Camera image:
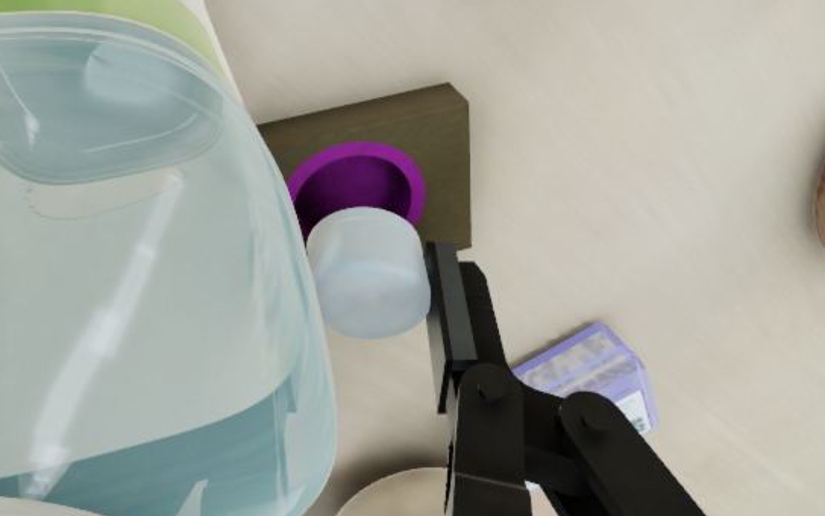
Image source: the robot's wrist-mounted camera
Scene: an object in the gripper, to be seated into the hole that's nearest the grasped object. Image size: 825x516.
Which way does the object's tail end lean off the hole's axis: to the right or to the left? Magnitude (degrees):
15 degrees left
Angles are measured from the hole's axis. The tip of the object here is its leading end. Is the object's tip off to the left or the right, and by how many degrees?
The right, 15°
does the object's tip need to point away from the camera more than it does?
yes
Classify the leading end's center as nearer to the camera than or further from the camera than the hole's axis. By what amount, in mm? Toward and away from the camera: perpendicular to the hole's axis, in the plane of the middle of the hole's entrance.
5.6 mm further
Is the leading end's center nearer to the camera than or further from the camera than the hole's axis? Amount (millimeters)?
5.6 mm further
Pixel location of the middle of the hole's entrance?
(353, 207)
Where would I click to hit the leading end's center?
(363, 248)
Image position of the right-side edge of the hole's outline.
(409, 185)
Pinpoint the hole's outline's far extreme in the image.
(370, 249)
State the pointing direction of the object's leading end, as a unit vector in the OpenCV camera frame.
[0.02, -0.65, 0.76]
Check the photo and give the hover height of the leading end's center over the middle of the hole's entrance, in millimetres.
12.5
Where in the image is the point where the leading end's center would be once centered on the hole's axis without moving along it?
(363, 232)
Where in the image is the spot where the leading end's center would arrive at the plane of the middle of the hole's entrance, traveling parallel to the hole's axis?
(354, 223)
